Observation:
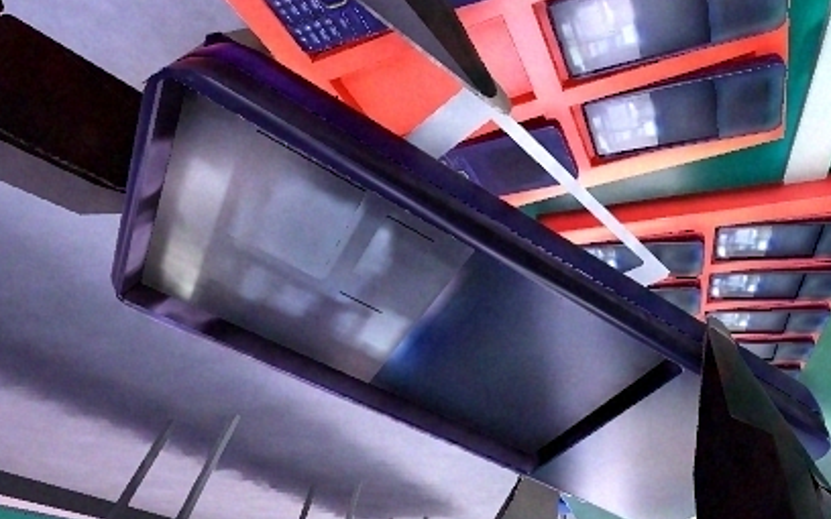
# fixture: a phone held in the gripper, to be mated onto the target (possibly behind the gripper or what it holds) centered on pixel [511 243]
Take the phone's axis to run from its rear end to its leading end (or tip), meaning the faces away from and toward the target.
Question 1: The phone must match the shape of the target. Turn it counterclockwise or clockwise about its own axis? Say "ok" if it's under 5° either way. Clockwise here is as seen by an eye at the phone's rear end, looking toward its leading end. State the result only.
clockwise
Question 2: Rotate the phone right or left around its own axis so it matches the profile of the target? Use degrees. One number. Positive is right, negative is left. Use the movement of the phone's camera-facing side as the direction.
+16
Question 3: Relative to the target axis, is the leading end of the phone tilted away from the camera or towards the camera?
away
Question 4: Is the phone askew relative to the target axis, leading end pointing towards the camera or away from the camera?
away
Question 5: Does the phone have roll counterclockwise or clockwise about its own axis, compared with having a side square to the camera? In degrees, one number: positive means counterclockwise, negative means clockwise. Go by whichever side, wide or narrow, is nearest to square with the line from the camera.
-24
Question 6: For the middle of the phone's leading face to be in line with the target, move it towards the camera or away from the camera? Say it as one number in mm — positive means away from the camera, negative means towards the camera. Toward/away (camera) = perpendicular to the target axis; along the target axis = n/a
-0.2
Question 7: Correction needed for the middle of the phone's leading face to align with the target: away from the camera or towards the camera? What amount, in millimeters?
towards, 0.2 mm
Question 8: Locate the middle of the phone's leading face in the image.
(504, 324)
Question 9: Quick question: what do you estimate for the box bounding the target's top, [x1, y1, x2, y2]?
[317, 78, 674, 333]
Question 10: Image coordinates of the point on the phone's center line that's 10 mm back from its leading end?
(495, 367)
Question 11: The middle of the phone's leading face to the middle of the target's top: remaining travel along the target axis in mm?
21.1 mm
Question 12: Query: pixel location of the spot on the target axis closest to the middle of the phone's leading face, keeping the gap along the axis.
(505, 324)
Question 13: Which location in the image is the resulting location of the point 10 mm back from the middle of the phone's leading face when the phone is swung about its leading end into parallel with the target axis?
(500, 374)
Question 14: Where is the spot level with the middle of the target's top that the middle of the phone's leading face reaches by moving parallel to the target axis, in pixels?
(511, 244)
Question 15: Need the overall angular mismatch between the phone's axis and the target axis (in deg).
13°
